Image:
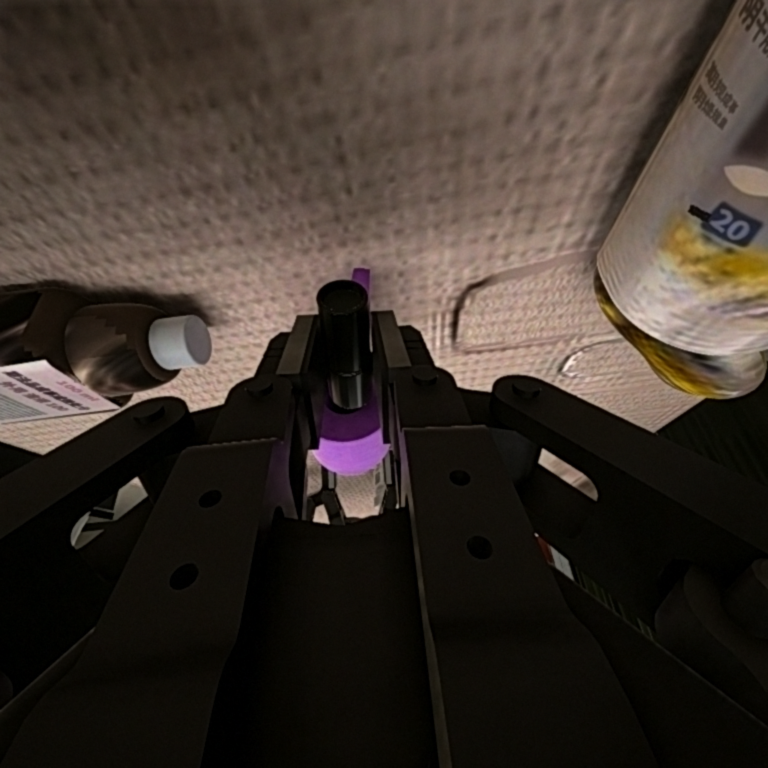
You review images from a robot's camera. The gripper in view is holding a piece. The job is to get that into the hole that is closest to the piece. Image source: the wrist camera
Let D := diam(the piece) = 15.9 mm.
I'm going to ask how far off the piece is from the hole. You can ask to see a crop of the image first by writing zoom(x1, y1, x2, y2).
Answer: zoom(300, 260, 480, 440)
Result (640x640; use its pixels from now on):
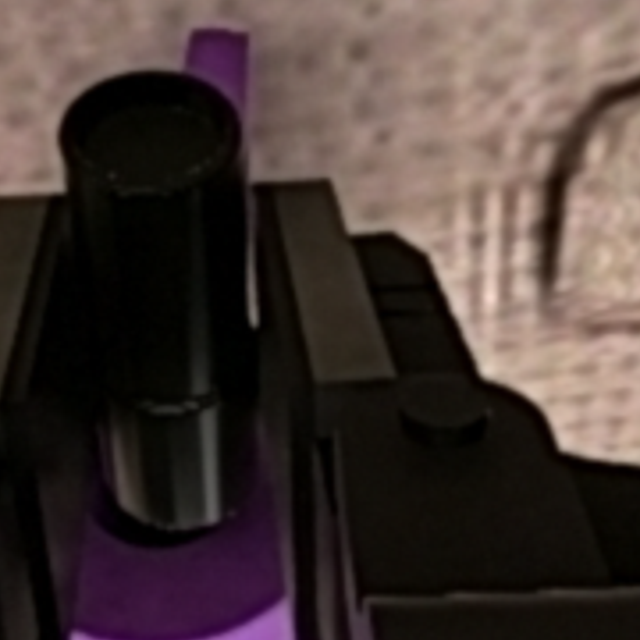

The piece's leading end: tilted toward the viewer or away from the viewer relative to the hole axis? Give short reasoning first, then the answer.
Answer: Leading end at [183, 463]
30 mm back along its center line: [162, 257]
If it were straight, that would be at [166, 287]
The difference has a component of 32.3 px away from the viewer
At about 9.99 px/mm, that's 32.3 / 9.99 = 3.2 mm
Its rear end leans asin(3.2 / 30) = 6° that way, so its leading end points toward the viewer
Final answer: toward

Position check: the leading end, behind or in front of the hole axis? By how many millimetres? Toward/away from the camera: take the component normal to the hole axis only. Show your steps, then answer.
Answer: Leading end at [183, 463], hole at [160, 474]
Gap along the axis ≈ 1.5 mm
Pushed straight in, it lands at [184, 469]
Its miss has a component of 1.2 px away from the viewer
Scale that way ≈ 8.68 px/mm
Offset = 1.2 / 8.68 = 0.1 mm
Final answer: 0.1 mm behind

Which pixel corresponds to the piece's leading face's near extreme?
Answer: [192, 530]

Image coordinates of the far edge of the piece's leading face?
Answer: [176, 400]

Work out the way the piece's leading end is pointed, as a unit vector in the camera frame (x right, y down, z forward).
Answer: [-0.02, 0.58, 0.82]
